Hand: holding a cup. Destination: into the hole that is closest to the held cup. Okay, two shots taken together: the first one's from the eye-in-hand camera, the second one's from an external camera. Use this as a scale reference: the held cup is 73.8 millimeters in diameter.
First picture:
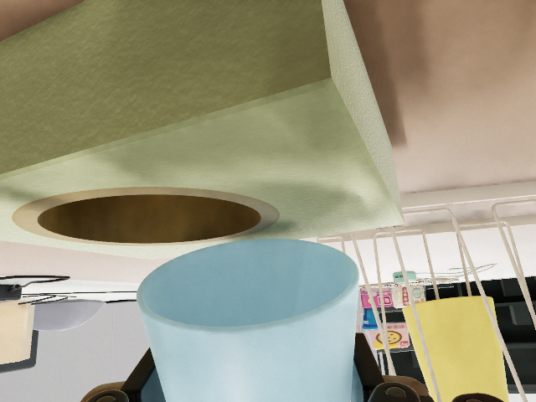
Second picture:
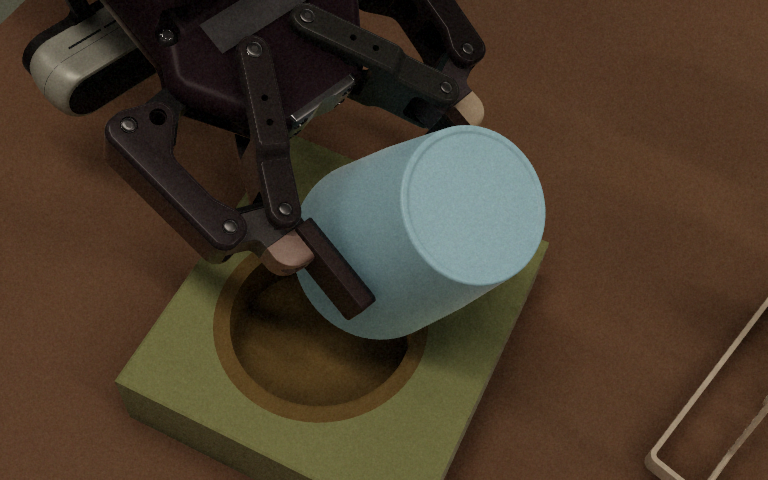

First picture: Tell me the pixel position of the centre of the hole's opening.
(157, 224)

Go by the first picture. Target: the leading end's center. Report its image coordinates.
(248, 271)

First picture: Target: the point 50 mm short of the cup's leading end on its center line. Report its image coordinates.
(261, 398)

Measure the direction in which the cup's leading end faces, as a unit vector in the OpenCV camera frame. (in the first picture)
[-0.09, -0.97, -0.21]

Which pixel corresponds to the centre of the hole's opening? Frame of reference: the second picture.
(321, 320)

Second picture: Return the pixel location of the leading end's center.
(378, 249)

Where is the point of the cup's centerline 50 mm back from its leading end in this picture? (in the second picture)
(429, 224)

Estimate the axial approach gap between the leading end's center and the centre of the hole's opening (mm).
19 mm

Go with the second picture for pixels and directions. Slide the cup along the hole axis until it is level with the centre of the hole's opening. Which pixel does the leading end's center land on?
(375, 272)

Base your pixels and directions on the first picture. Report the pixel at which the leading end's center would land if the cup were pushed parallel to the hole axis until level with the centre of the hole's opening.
(245, 216)

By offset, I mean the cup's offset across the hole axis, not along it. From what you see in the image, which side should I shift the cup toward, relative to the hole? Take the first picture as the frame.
The left

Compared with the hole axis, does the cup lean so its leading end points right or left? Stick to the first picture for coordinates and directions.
Left

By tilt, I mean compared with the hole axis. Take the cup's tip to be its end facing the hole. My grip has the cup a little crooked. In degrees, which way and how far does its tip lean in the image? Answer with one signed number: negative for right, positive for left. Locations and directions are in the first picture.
6°

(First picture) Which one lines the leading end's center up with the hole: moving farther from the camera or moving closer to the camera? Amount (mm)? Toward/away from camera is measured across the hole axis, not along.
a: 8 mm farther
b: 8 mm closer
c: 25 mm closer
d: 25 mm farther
a

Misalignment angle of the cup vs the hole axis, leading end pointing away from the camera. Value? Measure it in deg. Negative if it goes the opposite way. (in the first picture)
-27

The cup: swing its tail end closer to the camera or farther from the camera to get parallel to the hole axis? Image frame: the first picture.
Closer
